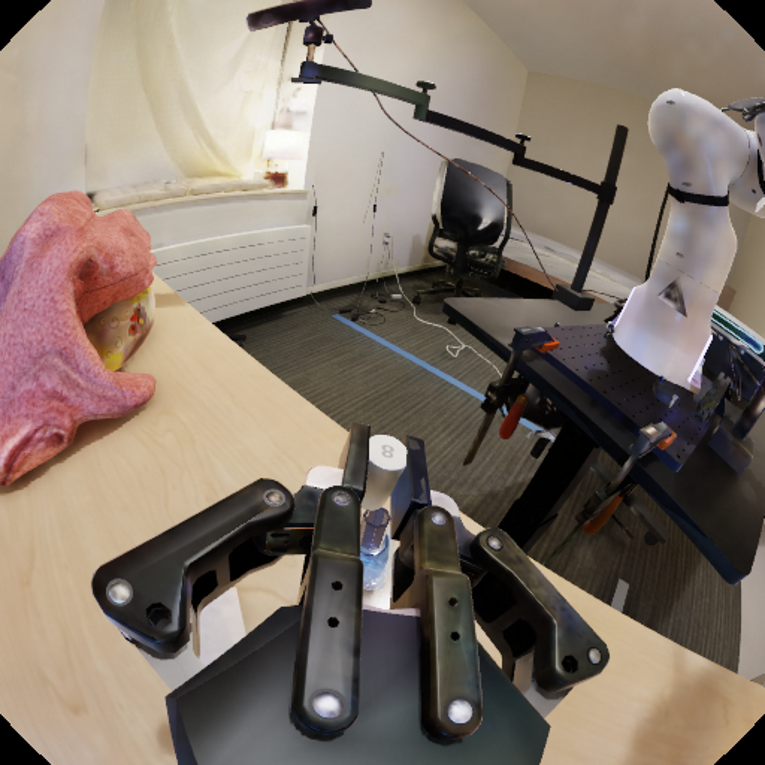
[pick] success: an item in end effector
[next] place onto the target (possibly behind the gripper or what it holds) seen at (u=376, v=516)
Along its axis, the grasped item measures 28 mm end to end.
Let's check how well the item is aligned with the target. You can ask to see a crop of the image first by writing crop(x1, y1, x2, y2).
crop(270, 420, 420, 570)
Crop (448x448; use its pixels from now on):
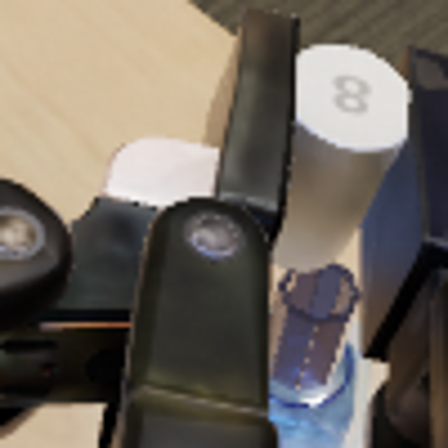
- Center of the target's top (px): (319, 289)
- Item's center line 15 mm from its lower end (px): (322, 155)
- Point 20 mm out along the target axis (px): (339, 217)
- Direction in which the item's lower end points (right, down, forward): [-0.30, 0.76, 0.58]
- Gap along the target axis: 24.8 mm
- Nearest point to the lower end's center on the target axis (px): (344, 197)
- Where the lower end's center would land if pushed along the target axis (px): (271, 308)
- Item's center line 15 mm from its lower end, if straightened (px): (305, 149)
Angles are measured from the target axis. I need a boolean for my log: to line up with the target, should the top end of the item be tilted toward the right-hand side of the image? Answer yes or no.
no
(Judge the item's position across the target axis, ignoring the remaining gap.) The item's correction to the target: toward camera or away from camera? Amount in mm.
Away from camera, 5.7 mm.
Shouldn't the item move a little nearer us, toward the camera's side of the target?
No
